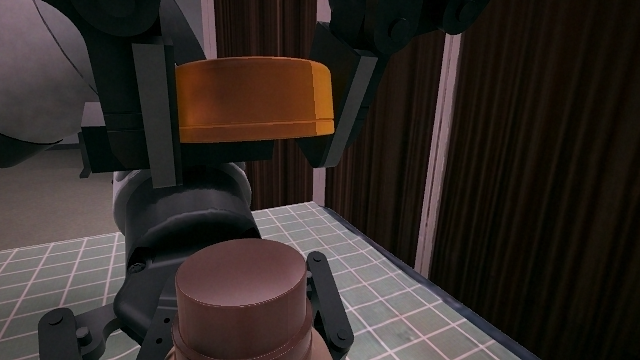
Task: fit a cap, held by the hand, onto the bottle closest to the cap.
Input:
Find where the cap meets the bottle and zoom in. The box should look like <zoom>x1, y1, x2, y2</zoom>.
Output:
<zoom>50, 10, 390, 350</zoom>
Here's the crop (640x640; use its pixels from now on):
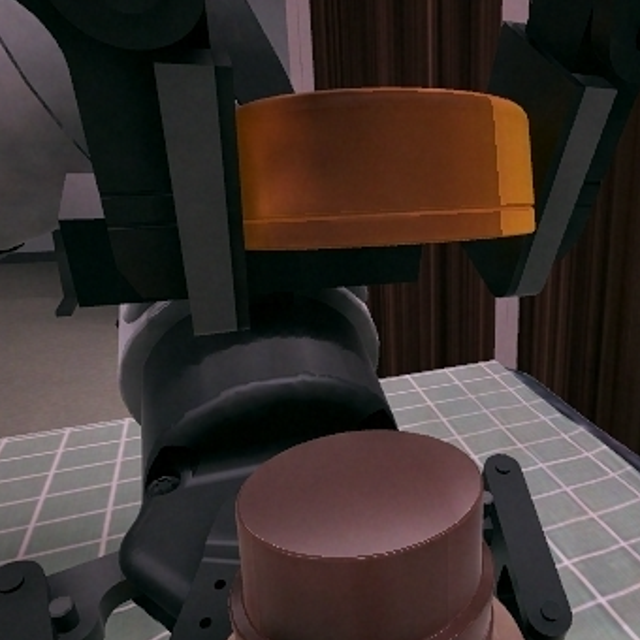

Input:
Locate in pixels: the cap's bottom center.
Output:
(392,238)

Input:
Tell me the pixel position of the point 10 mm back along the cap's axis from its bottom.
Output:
(385,164)

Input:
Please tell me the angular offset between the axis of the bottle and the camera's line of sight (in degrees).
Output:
59

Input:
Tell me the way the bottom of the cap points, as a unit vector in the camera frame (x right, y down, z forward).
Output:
[0.05, 0.98, 0.18]

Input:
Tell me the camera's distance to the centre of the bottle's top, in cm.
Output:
9.5 cm

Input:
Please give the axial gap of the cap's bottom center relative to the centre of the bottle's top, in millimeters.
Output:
34.4

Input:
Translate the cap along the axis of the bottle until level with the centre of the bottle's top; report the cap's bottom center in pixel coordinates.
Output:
(398,460)

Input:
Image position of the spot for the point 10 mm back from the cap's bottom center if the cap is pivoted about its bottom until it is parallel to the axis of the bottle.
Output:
(390,164)

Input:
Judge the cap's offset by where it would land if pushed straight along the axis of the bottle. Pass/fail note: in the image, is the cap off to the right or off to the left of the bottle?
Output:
Off to the right

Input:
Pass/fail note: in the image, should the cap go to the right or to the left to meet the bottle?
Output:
To the left

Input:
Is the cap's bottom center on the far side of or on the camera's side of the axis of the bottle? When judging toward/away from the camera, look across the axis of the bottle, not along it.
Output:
far side

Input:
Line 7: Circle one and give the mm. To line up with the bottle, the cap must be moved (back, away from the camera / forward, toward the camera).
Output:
Forward, toward the camera, 5.3 mm

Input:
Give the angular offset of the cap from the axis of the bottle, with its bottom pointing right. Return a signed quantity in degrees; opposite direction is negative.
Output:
+3

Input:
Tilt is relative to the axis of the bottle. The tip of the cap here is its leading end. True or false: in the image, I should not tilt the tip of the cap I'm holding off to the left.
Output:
False

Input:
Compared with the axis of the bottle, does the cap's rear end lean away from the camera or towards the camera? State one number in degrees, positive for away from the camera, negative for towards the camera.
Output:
+7

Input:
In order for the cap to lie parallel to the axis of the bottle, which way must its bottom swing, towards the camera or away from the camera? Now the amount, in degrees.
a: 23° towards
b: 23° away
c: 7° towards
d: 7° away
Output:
d
